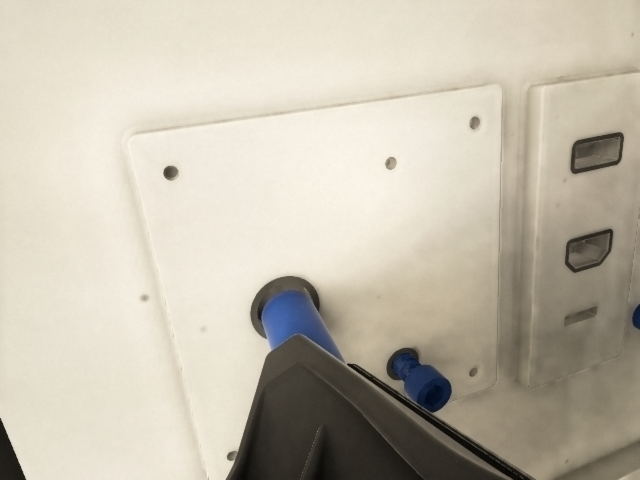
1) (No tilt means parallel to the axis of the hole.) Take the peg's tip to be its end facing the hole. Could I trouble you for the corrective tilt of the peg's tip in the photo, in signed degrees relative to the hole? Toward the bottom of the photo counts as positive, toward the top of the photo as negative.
+4.4°
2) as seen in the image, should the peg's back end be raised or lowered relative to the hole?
it should be raised.
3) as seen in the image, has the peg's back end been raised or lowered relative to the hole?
it's been lowered.
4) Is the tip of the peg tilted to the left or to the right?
The tip is tilted to the right.
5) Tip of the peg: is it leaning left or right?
Right.
